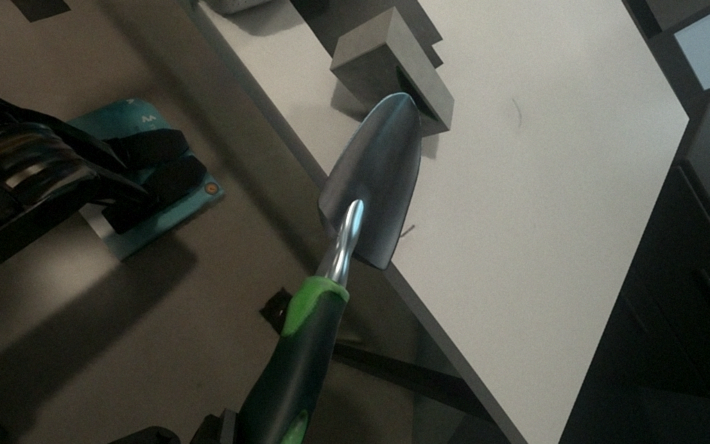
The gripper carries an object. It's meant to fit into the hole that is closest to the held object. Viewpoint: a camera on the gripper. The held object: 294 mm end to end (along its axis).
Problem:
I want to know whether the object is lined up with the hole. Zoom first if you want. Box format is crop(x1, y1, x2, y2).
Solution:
crop(250, 0, 610, 360)
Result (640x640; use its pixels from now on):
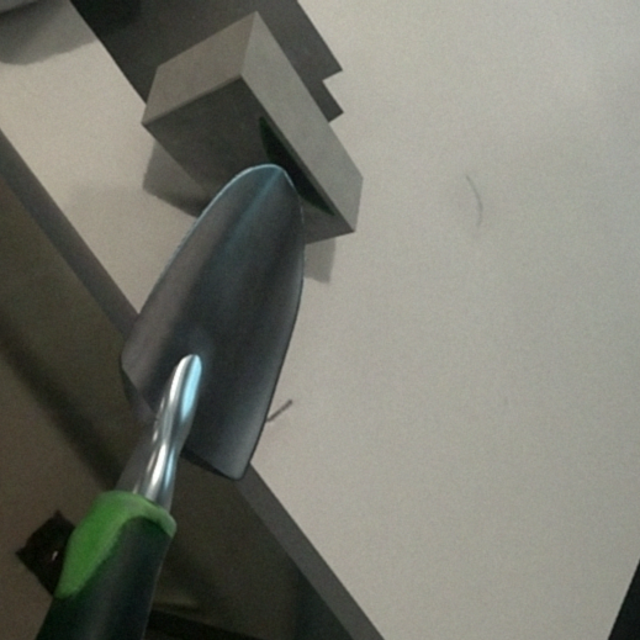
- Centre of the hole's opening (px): (291, 173)
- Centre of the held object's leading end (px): (290, 181)
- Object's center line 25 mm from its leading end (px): (271, 220)
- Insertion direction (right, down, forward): [0.21, -0.92, 0.34]
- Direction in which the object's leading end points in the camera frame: [0.40, -0.81, 0.43]
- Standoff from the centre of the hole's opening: 2.4 mm
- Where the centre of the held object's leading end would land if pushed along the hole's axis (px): (291, 176)
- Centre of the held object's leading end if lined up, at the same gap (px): (291, 178)
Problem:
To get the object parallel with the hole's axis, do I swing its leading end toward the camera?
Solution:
Yes
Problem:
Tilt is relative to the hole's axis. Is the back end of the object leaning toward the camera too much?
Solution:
Yes
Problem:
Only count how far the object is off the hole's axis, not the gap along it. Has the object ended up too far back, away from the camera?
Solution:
Yes
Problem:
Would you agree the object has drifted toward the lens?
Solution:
No
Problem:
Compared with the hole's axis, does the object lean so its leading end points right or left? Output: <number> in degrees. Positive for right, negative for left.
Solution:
+11
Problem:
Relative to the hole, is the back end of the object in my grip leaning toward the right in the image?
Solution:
No
